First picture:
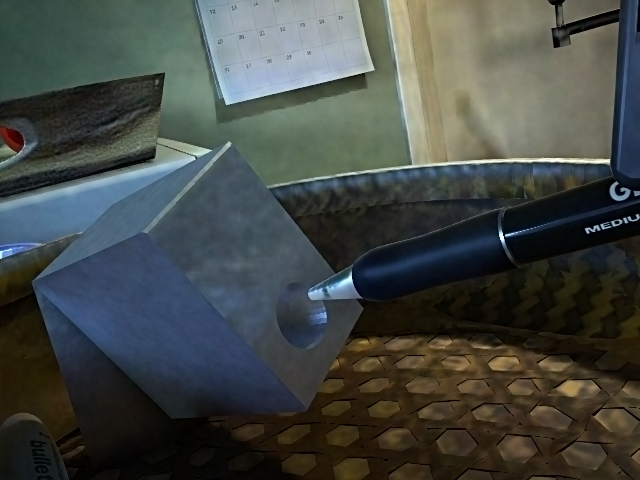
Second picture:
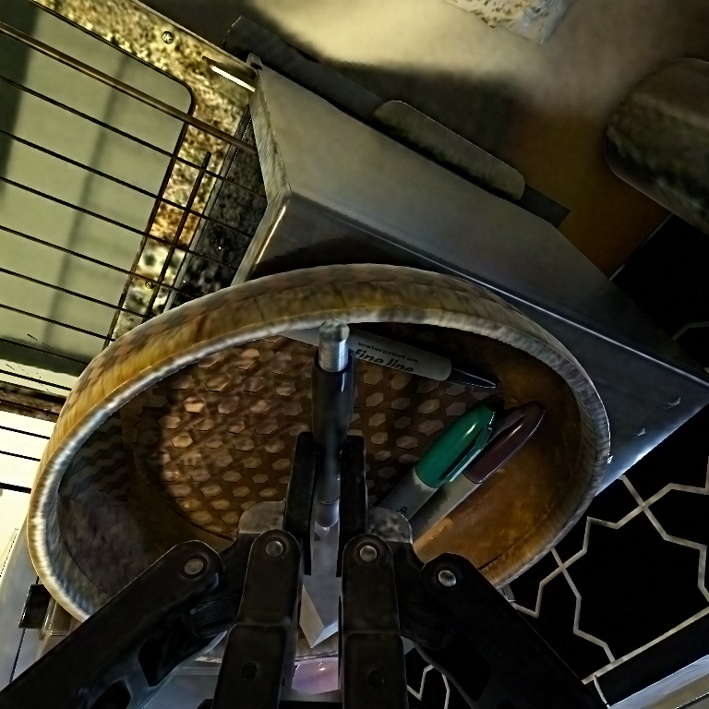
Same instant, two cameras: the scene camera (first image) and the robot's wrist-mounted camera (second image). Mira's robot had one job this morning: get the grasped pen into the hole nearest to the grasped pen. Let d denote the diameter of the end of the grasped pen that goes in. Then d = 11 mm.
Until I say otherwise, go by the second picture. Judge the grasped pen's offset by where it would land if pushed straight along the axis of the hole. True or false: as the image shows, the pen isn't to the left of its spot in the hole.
True
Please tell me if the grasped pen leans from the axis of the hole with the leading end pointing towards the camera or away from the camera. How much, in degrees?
3 degrees away
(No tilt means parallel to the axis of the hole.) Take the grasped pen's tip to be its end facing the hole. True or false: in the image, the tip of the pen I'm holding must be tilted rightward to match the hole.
False
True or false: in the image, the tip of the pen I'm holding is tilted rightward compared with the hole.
True
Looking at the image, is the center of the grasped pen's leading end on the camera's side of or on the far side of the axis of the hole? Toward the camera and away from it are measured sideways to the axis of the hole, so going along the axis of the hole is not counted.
camera's side
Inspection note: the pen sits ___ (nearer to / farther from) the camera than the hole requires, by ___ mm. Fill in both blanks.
Nearer to, 3 mm
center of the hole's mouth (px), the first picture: (302, 315)
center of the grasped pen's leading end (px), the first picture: (312, 294)
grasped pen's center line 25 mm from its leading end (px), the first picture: (406, 267)
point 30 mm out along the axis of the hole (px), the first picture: (401, 294)
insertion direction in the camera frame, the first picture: [-0.69, 0.22, 0.69]
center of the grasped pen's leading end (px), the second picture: (325, 527)
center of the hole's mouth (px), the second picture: (313, 524)
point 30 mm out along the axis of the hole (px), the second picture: (320, 500)
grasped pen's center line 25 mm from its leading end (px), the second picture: (326, 509)
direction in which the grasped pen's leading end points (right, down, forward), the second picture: [-0.06, 0.57, 0.82]
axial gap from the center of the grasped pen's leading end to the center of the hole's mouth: 10 mm
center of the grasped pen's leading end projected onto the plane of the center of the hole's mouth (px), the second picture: (322, 534)
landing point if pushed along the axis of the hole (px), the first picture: (282, 301)
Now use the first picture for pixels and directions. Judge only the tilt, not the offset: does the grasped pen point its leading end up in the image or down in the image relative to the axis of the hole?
down
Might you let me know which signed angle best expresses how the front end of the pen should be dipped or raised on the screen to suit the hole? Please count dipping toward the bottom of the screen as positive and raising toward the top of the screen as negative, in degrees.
-2°
